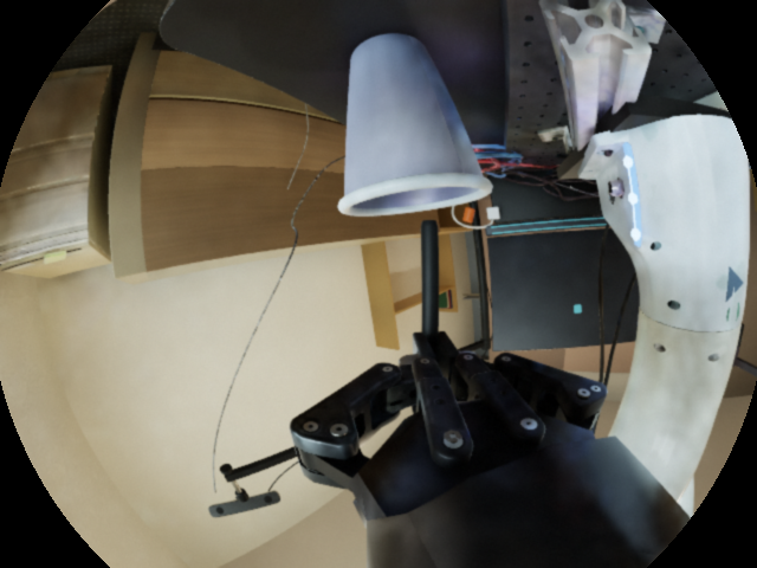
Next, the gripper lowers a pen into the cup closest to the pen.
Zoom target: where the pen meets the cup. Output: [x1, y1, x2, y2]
[300, 110, 560, 370]
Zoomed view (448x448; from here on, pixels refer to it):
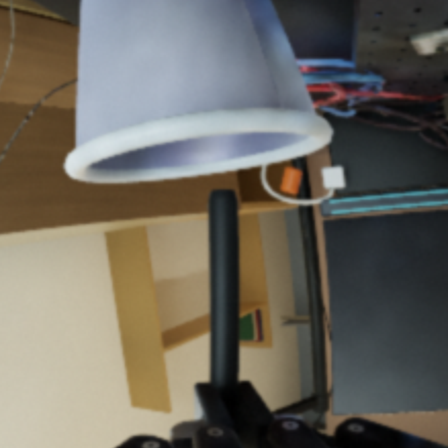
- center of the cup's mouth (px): (200, 160)
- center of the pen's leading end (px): (222, 191)
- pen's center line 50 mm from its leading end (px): (224, 331)
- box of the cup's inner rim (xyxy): [81, 133, 318, 181]
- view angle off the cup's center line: 82 degrees
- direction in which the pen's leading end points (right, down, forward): [-0.02, -1.00, -0.08]
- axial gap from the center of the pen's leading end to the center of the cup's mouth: 10 mm
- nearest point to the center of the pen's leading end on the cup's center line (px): (205, 191)
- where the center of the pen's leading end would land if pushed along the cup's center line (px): (218, 162)
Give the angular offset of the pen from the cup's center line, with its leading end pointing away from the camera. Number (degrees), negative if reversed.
4
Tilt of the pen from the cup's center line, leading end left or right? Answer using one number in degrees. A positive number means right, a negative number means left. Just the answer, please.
6
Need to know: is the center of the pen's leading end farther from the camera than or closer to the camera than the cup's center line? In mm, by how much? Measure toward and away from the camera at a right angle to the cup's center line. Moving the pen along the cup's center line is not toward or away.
Can't tell exactly from this view: probably between 6 mm farther and 25 mm farther. A closer look or another angle would help.
